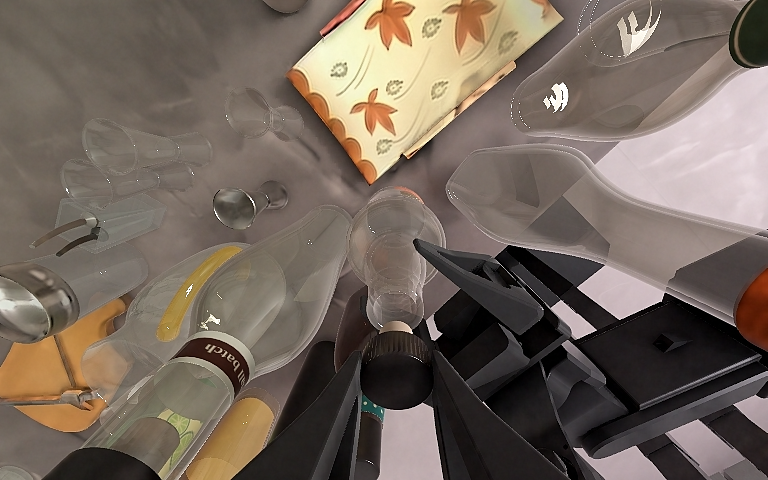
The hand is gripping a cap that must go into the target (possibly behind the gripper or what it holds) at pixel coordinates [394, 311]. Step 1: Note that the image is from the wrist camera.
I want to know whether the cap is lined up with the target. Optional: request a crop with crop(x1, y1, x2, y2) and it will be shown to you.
crop(340, 260, 480, 400)
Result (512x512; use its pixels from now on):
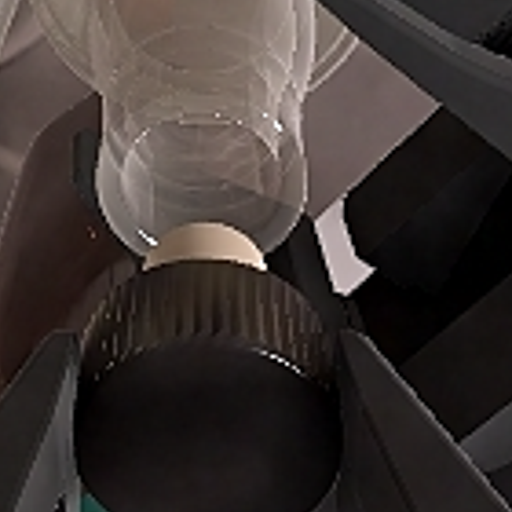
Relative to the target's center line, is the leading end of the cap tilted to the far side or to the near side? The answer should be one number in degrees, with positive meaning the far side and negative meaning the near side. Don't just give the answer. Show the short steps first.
Leading end at (204, 268)
20 mm back along its center line: (206, 394)
If it were straight, that would be at (204, 391)
The difference has a component of 2.3 px to the far side
At about 7.39 px/mm, that's 2.3 / 7.39 = 0.3 mm
Its tail end leans asin(0.3 / 20) = 1° that way, so its leading end points to the near side
Final answer: -1
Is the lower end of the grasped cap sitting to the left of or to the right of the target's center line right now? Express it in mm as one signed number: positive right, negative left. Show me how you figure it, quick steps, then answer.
Leading end at (204, 268), target at (201, 187)
Gap along the axis ≈ 14.7 mm
Pushed straight in, it lands at (204, 199)
Its miss has a component of 3.1 px right
Scale that way ≈ 7.06 px/mm
Offset = 3.1 / 7.06 = 0.4 mm
Final answer: 0.4
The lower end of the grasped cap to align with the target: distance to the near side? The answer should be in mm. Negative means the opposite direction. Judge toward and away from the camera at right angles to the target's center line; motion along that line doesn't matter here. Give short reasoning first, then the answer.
Leading end at (204, 268), target at (201, 187)
Gap along the axis ≈ 14.7 mm
Pushed straight in, it lands at (204, 199)
Its miss has a component of 12.5 px to the far side
Scale that way ≈ 6.06 px/mm
Offset = 12.5 / 6.06 = 2.1 mm
Final answer: 2.1
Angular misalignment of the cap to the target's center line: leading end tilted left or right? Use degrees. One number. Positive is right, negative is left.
0
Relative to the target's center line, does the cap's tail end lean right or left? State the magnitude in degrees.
0°
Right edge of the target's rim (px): (282, 188)
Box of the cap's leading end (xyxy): [144, 217, 264, 316]
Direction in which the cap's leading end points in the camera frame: [0.03, -0.33, 0.94]
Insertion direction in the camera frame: [0.04, -0.32, 0.95]
